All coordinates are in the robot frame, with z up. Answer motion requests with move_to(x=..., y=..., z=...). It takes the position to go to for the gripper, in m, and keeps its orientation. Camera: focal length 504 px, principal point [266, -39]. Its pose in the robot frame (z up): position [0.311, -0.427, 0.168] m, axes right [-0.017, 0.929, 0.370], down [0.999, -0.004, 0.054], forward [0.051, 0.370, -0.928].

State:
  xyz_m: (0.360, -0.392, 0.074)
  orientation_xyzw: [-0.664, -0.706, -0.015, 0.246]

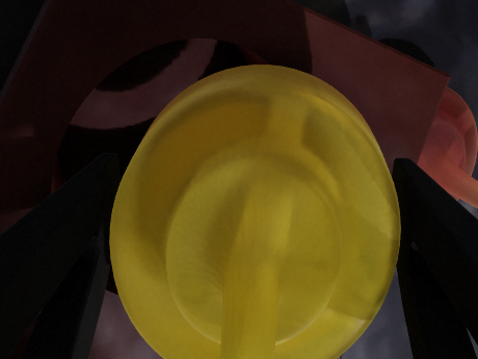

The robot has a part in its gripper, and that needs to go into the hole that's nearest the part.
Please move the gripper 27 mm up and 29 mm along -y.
move_to(x=0.360, y=-0.421, z=0.101)
